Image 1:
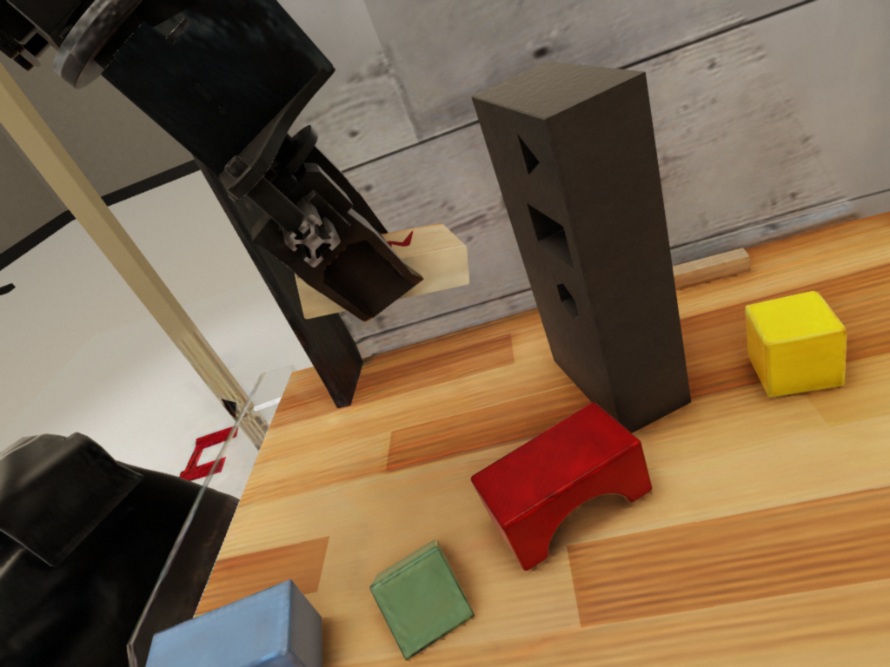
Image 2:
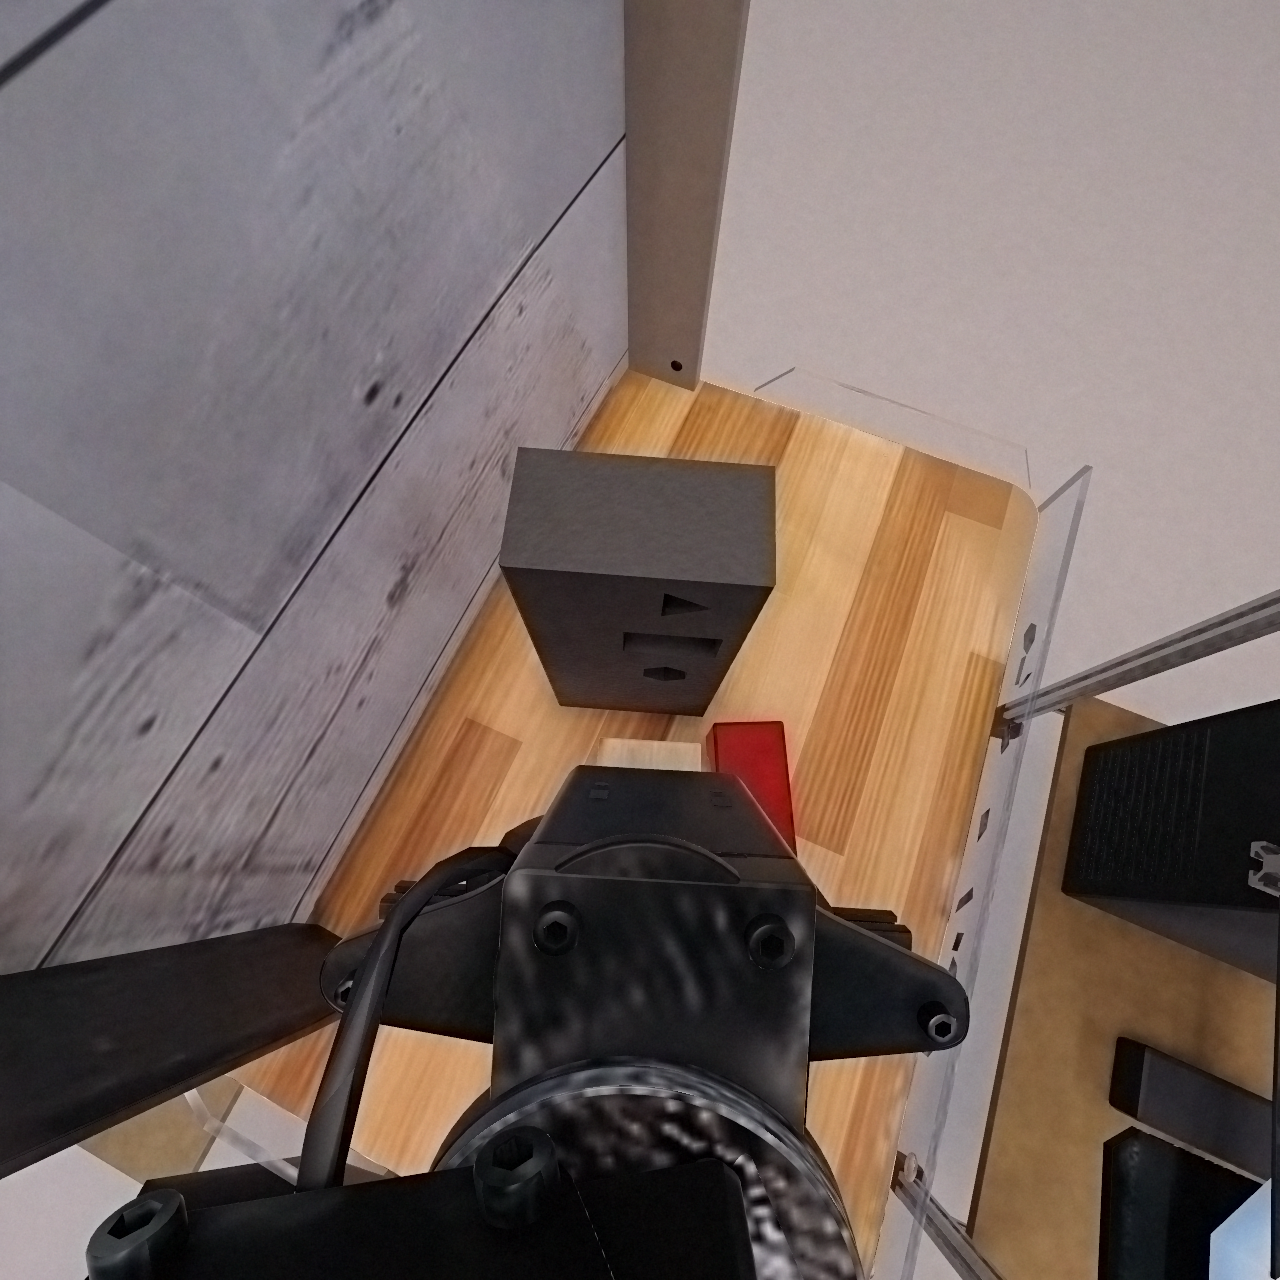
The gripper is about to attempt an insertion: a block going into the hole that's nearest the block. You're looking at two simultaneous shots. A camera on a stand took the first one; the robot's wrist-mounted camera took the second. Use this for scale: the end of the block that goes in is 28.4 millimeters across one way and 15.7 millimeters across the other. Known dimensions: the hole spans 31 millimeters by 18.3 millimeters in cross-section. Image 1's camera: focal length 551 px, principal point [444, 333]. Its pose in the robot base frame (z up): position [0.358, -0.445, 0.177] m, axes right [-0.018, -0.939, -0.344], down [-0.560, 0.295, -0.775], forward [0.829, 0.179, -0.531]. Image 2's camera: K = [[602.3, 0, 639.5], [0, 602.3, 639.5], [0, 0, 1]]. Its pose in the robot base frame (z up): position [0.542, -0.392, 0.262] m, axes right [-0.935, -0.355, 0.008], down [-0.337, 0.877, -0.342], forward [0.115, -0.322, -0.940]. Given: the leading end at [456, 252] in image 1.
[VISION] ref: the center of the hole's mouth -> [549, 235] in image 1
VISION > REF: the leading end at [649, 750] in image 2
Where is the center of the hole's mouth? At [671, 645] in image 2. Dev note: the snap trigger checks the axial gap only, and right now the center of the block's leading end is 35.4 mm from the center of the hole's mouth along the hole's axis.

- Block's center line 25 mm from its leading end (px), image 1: [392, 263]
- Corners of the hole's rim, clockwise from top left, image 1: [526, 203], [563, 226], [574, 269], [538, 242]
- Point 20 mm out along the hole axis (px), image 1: [503, 257]
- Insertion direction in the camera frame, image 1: [0.89, -0.44, 0.07]
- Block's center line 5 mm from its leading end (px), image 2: [648, 766]
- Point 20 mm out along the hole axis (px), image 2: [667, 706]
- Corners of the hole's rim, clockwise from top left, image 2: [622, 631], [723, 639], [715, 658], [622, 651]
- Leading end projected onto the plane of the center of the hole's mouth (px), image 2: [656, 635]
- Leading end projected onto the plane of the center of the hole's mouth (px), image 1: [538, 212]
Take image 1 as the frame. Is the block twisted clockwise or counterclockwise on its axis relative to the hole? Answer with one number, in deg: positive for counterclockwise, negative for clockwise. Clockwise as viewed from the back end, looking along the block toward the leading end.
+0.8
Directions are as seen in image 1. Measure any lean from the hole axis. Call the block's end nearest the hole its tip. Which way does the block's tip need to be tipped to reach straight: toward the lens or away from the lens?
Toward the lens, by 7.9°.
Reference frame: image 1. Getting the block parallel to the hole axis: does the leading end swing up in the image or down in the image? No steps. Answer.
Up
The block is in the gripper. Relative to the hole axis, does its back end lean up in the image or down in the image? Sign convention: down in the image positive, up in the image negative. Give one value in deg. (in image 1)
-14.6
